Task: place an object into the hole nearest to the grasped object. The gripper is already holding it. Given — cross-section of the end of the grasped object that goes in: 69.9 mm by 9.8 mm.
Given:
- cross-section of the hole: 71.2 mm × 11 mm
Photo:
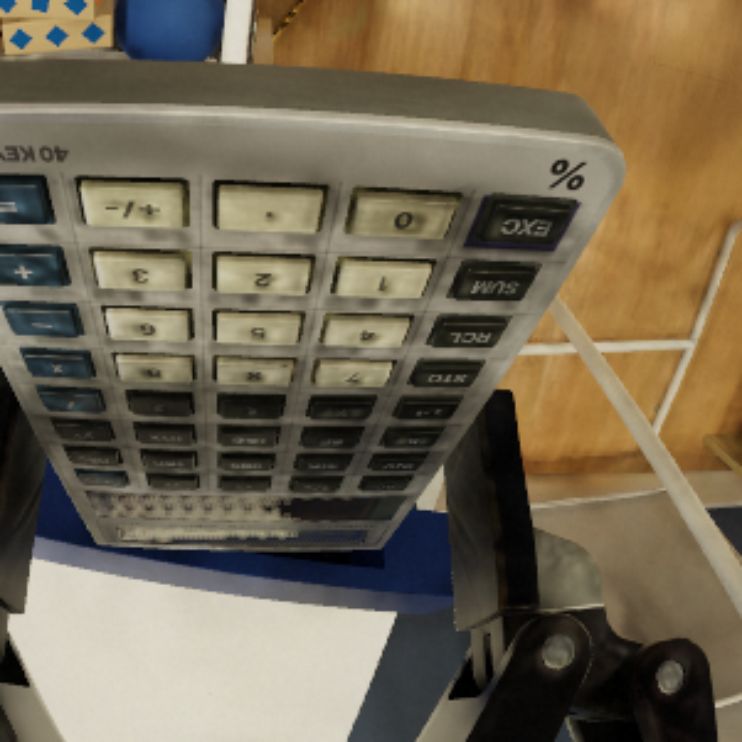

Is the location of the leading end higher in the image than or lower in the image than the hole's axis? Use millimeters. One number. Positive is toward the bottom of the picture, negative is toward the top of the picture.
2.0
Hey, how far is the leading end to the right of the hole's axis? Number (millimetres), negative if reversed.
-4.4
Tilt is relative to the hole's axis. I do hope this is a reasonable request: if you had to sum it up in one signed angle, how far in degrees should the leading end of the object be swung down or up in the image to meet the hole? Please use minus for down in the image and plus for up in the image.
+3°
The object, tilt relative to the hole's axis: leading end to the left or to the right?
right
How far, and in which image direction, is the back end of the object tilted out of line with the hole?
9° to the left
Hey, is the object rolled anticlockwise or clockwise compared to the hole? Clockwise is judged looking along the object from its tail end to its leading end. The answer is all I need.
anticlockwise
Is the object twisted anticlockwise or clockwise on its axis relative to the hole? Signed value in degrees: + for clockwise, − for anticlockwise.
-6
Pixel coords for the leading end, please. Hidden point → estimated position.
x=239, y=533
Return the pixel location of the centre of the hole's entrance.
x=253, y=532
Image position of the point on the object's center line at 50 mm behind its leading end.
x=245, y=457
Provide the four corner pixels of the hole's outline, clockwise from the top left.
x=118, y=487, x=385, y=529, x=384, y=569, x=110, y=528
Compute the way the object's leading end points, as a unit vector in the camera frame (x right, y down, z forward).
[-0.11, 0.60, 0.80]
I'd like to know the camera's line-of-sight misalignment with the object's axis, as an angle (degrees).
16°
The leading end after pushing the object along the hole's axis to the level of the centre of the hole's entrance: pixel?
x=235, y=538
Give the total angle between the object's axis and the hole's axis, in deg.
10°
